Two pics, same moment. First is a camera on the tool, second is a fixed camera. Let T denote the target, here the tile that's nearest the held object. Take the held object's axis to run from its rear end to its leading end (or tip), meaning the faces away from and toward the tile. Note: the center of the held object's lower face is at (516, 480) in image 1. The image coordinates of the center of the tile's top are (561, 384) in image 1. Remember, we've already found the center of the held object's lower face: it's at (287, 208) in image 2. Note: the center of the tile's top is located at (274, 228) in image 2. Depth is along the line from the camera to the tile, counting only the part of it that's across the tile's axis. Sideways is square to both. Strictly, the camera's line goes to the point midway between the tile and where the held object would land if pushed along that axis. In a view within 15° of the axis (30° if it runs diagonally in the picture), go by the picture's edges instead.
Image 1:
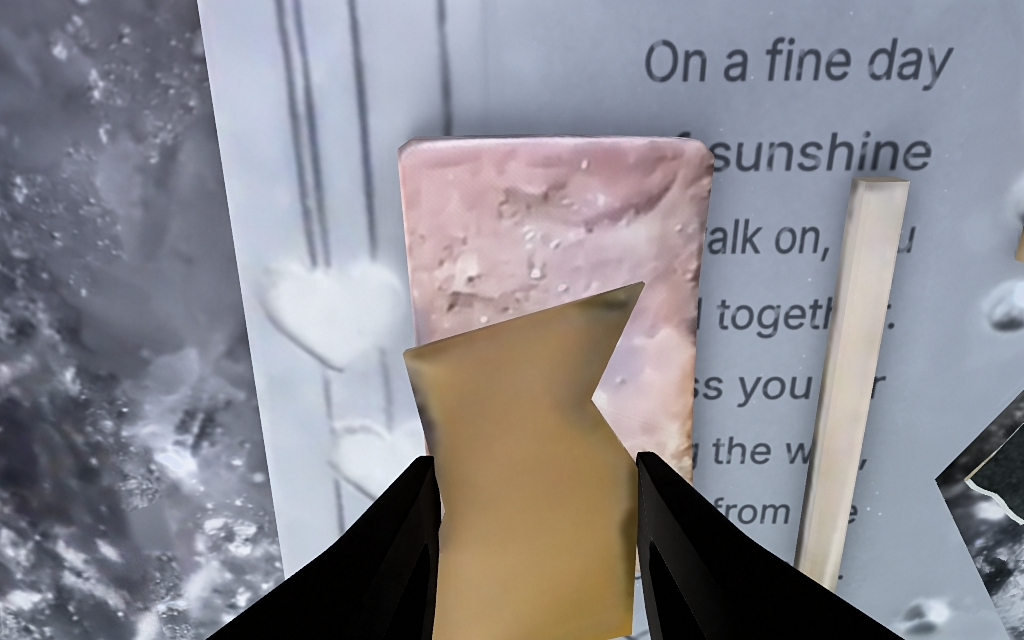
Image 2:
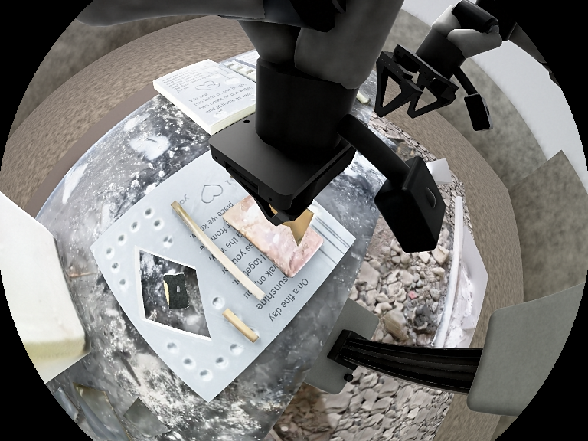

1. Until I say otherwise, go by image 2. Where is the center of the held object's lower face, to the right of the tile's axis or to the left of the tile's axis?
Right
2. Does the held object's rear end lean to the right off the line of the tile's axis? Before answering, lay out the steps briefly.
Leading end at (287, 208)
10 mm back along its center line: (290, 204)
If it were straight, that would be at (289, 203)
The difference has a component of 1.5 px to the right
At about 1.0 px/mm, that's 1.5 / 1.0 = 1.5 mm
Its rear end leans asin(1.5 / 10) = 9° that way, so its leading end points to the left
Answer: Yes
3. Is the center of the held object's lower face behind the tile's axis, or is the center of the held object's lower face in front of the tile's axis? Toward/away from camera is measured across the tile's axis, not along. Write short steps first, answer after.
Image 2: leading end at (287, 208), tile at (274, 228)
Image 1: leading end at (516, 480), tile at (561, 384)
Let g be the gap along the axis, d the offset away from image 2's camera, and s the offset to the right in image 2
s ≈ 3.8 mm
In image 2 it looks 24.4 mm out along the axis: 0.4 g + 0.92 d - 0.02 s = 24.4
In image 1 it looks -10.3 mm across the axis (right is positive): -0.98 d - 0.21 s = -10.3
Solving: g = 38.9 mm, d = 9.7 mm
Answer: Behind
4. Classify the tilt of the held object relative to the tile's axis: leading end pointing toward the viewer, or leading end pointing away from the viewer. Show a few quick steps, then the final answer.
Leading end at (287, 208)
10 mm back along its center line: (290, 204)
If it were straight, that would be at (289, 203)
The difference has a component of 0.4 px toward the viewer
At about 0.86 px/mm, that's 0.4 / 0.86 = 0.5 mm
Its rear end leans asin(0.5 / 10) = 3° that way, so its leading end points away from the viewer
Answer: Away
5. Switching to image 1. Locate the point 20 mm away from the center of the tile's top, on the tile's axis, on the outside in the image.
(567, 426)
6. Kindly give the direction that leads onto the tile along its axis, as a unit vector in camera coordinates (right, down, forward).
[0.01, -0.34, 0.94]
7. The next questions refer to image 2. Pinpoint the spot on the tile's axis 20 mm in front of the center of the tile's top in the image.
(277, 221)
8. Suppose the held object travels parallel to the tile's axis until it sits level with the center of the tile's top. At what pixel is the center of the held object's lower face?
(280, 222)
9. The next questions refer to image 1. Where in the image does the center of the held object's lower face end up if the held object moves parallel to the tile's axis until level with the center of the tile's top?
(517, 383)
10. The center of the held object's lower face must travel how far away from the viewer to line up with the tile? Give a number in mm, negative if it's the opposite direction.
0.9
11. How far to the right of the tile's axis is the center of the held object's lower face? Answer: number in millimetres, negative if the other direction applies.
-10.4
